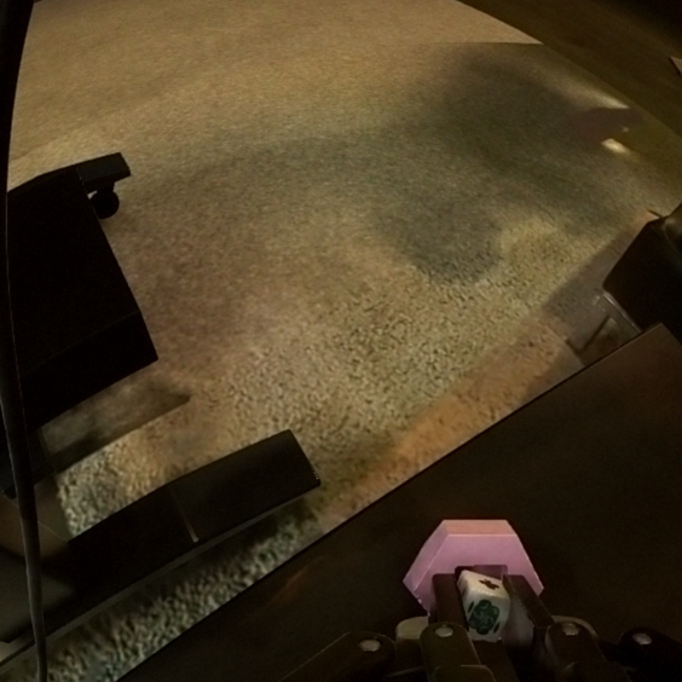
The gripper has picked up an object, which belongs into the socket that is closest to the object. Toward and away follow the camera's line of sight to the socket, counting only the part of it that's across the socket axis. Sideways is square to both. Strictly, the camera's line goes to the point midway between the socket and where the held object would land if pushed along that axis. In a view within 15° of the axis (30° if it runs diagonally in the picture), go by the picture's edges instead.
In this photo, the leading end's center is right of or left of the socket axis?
left
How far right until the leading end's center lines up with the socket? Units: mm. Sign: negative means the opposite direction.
2.0
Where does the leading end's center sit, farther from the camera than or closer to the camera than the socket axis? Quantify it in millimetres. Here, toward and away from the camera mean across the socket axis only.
farther, 0.3 mm
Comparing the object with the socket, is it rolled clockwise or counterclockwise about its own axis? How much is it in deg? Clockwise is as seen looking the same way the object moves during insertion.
clockwise, 19°
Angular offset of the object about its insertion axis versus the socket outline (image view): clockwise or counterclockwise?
clockwise
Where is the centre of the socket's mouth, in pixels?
[480, 590]
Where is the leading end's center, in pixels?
[475, 595]
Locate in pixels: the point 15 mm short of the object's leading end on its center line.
[482, 615]
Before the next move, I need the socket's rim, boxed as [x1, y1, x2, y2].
[452, 564, 508, 615]
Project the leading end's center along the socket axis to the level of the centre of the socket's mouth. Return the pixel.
[474, 593]
